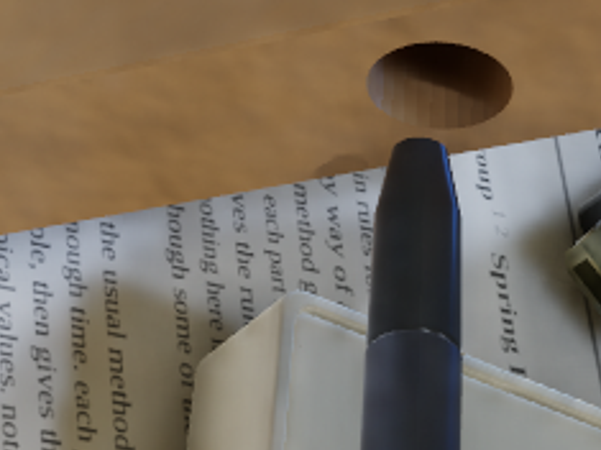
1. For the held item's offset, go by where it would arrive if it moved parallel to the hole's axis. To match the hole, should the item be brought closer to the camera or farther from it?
Closer

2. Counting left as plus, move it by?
-2 mm

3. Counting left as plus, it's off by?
2 mm

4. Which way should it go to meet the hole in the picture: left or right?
Right
